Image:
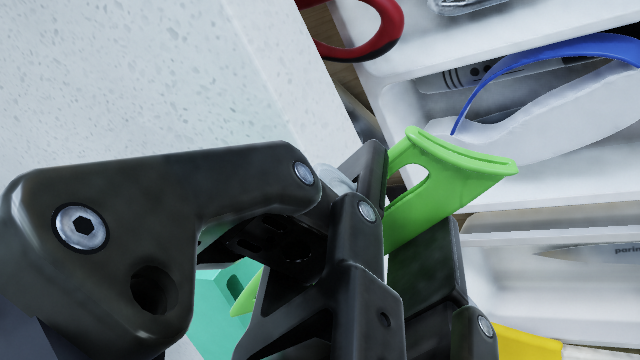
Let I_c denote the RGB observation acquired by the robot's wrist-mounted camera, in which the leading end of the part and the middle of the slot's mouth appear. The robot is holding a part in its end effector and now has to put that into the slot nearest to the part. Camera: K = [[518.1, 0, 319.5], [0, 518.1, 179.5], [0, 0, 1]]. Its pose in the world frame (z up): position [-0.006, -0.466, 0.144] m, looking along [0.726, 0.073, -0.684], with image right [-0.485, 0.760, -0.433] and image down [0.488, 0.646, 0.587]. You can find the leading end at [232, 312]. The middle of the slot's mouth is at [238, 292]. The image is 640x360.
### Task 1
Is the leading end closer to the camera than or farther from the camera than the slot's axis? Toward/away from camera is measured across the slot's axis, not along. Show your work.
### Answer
Leading end at [232, 312], slot at [238, 292]
Gap along the axis ≈ 5.8 mm
Pushed straight in, it lands at [220, 311]
Its miss has a component of 15.0 px closer to the camera
Scale that way ≈ 1.91 px/mm
Offset = 15.0 / 1.91 = 7.9 mm
Answer: Closer
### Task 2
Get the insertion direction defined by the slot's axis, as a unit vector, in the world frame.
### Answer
[0.83, -0.56, 0.00]
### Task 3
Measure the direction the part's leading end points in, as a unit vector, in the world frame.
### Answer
[0.91, -0.19, 0.36]
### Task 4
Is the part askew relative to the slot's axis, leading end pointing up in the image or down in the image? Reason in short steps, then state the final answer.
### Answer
Leading end at [232, 312]
50 mm back along its center line: [340, 243]
If it were straight, that would be at [355, 329]
The difference has a component of 83.8 px up in the image
At about 3.35 px/mm, that's 83.8 / 3.35 = 25.0 mm
Its rear end leans asin(25.0 / 50) = 30° that way, so its leading end points down in the image
Answer: Down
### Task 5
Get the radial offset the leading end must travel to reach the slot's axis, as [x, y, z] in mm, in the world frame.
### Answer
[0.9, 1.4, -10.5]
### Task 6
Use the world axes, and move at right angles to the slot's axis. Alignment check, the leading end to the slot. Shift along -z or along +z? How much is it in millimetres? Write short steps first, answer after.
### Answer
Move down in the image ≈ -7.2 mm, along [0.35, 0.52, 0.78]
Move farther from the camera ≈ 7.9 mm, along [0.43, 0.65, -0.62]
z: -7.2 × 0.78 + 7.9 × -0.62 = -10.5 mm
Answer: 10.5 mm -z
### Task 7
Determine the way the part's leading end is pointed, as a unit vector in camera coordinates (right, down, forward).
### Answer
[-0.74, 0.53, 0.40]
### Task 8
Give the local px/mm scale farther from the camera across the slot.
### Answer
1.8
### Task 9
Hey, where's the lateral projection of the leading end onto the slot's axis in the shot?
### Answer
[250, 294]
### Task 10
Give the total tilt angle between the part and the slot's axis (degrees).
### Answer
30
